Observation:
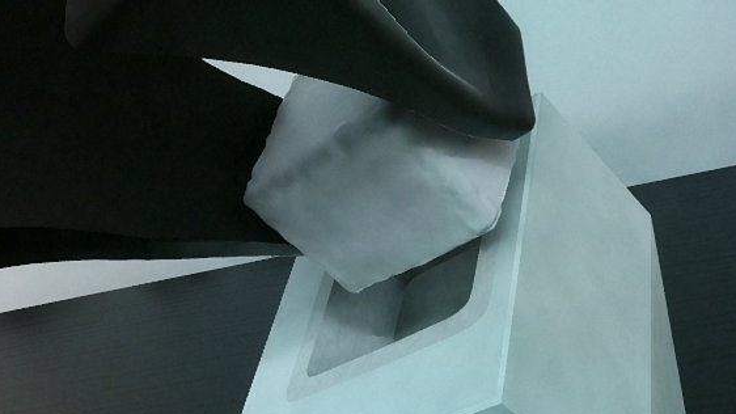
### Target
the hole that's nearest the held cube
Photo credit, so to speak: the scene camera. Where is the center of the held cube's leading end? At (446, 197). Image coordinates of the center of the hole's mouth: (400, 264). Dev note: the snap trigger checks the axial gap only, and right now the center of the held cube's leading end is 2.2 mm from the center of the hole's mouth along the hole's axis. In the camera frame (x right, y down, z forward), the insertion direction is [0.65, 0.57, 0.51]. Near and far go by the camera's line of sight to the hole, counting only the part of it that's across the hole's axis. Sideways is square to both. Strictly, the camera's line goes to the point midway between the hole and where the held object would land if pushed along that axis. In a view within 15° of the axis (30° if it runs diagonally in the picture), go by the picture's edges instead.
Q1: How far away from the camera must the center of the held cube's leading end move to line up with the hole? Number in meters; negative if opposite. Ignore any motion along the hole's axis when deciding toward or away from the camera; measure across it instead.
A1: 0.0001
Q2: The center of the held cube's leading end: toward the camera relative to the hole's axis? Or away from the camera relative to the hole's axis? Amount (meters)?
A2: 0.0001 m toward
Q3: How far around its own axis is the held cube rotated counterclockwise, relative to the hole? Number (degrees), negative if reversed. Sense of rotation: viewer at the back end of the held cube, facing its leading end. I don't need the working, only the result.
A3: -3.5
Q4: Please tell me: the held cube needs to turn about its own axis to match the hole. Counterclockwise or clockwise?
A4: Counterclockwise
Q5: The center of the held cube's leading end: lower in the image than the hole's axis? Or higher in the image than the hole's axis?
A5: Higher
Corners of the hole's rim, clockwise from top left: (348, 230), (497, 147), (469, 308), (302, 383)
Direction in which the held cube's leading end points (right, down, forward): [0.65, 0.57, 0.49]
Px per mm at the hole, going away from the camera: 2.7
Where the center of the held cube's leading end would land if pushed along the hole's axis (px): (454, 205)
